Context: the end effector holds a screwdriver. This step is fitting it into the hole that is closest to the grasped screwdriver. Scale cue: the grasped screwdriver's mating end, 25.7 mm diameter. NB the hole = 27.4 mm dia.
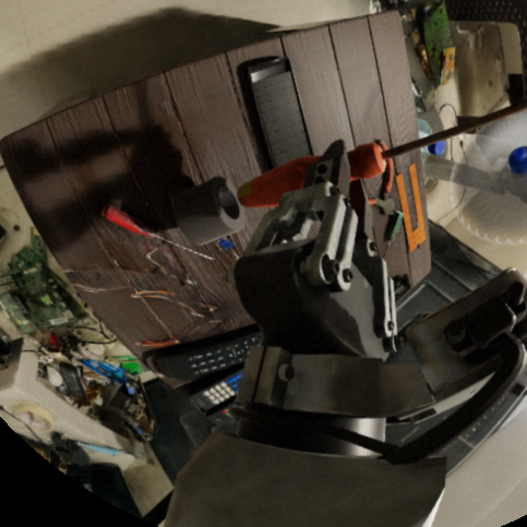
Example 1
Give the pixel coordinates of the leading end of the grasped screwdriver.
(241, 197)
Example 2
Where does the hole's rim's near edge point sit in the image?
(221, 206)
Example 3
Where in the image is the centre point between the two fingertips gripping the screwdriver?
(346, 155)
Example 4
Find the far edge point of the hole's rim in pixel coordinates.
(236, 199)
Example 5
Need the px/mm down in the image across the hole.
1.3
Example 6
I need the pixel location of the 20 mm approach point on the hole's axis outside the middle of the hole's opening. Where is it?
(250, 193)
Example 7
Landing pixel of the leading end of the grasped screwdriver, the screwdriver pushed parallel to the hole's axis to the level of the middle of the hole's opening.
(228, 203)
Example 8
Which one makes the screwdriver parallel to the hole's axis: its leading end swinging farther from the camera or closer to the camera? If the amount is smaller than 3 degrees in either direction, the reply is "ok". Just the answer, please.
Closer
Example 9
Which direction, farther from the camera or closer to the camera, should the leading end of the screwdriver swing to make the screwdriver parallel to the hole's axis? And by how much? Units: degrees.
Closer, 12.0 degrees
